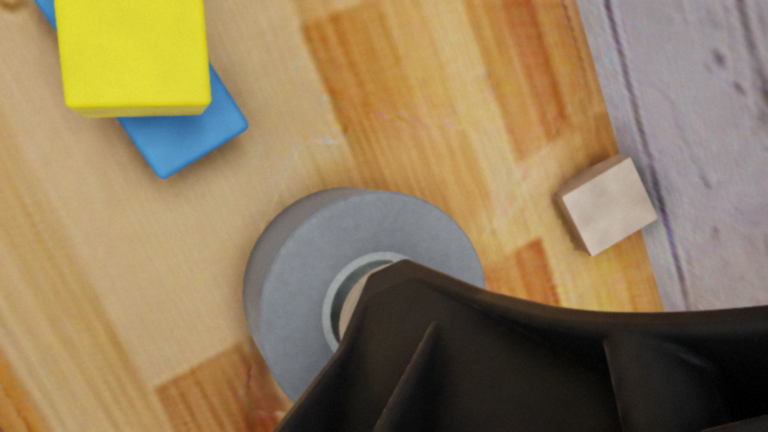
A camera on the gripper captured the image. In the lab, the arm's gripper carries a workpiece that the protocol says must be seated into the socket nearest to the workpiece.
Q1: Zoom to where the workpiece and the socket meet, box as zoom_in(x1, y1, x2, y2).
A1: zoom_in(250, 170, 510, 430)
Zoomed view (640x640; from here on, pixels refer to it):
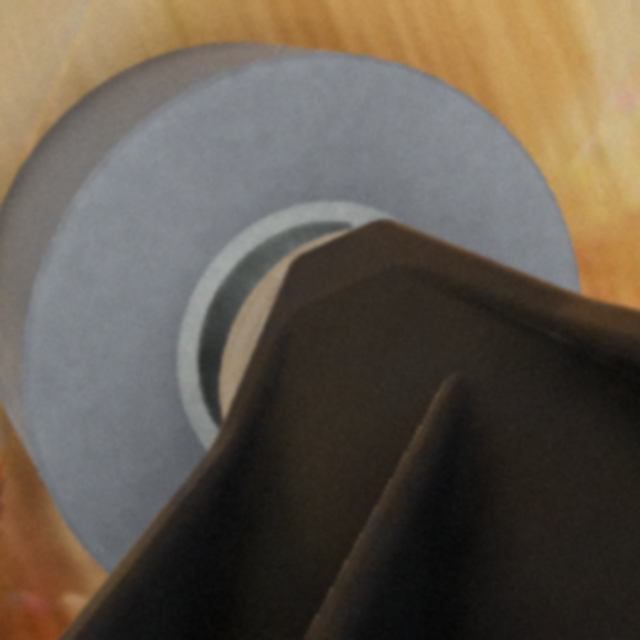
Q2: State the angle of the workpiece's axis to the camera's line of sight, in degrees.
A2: 35
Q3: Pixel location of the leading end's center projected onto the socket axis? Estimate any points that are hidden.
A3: [389, 394]
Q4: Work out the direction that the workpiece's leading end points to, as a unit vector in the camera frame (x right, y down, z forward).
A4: [-0.48, -0.15, 0.87]
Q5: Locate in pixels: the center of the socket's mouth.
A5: [323, 350]
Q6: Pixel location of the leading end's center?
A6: [346, 365]
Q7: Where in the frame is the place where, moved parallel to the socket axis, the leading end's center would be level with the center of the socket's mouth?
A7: [284, 323]
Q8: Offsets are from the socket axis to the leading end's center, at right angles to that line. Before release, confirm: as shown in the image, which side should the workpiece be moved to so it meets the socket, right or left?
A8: Right
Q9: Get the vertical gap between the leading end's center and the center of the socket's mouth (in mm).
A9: 21
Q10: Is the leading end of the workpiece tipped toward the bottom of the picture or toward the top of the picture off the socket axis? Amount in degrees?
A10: 4° up
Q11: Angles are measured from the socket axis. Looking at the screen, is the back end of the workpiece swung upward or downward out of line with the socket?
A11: downward
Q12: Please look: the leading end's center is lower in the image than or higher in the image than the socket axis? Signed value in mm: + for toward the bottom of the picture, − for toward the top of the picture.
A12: -4
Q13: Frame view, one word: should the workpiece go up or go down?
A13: down
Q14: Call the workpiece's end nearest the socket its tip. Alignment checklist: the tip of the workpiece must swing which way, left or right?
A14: right
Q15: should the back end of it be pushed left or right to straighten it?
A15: left
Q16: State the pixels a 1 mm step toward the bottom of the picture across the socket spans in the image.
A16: 8.0
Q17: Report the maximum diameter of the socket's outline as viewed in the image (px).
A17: 263
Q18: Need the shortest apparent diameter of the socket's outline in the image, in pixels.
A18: 237
